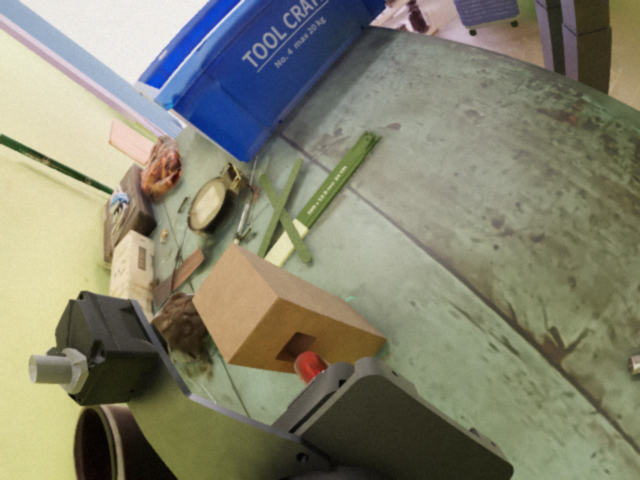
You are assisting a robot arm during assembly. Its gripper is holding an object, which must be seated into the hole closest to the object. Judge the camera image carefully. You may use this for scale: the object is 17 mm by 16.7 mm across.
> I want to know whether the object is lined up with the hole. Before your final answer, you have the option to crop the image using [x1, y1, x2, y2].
[240, 290, 340, 390]
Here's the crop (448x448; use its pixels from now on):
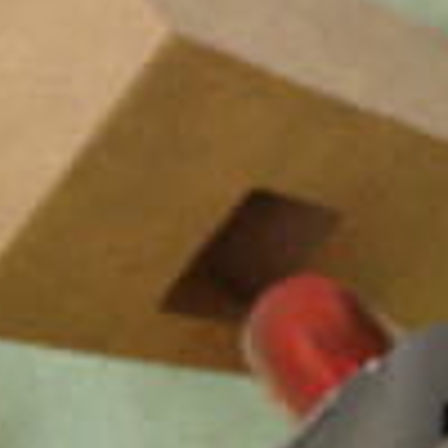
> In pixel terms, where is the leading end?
(283,302)
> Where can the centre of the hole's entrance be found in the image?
(252,260)
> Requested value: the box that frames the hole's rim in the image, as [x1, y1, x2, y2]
[152, 185, 346, 327]
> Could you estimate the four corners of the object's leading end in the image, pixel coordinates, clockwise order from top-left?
(234,317), (287,267), (329,287), (280,334)
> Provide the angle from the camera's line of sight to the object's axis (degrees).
69.4
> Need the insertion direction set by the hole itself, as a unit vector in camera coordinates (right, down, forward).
[-0.58, -0.47, 0.66]
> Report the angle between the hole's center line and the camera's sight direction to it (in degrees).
58.7
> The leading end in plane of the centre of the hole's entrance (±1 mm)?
no
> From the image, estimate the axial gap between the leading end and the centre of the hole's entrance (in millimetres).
4
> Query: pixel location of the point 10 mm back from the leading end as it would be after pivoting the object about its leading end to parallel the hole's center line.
(326,352)
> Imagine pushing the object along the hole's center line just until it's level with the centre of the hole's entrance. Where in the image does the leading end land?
(265,280)
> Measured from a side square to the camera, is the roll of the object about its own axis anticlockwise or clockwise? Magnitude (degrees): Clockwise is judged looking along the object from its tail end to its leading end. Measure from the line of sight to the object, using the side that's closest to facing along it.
9.8 deg anticlockwise
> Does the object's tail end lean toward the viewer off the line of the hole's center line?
no
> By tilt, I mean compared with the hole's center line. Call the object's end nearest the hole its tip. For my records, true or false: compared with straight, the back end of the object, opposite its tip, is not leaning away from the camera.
False
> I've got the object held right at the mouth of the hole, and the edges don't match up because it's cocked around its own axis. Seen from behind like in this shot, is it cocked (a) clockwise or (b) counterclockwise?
a
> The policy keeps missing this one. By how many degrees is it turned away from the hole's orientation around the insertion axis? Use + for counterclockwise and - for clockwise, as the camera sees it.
-11.9°
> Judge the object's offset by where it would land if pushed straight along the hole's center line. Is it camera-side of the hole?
No.
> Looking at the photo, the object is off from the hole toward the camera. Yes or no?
No
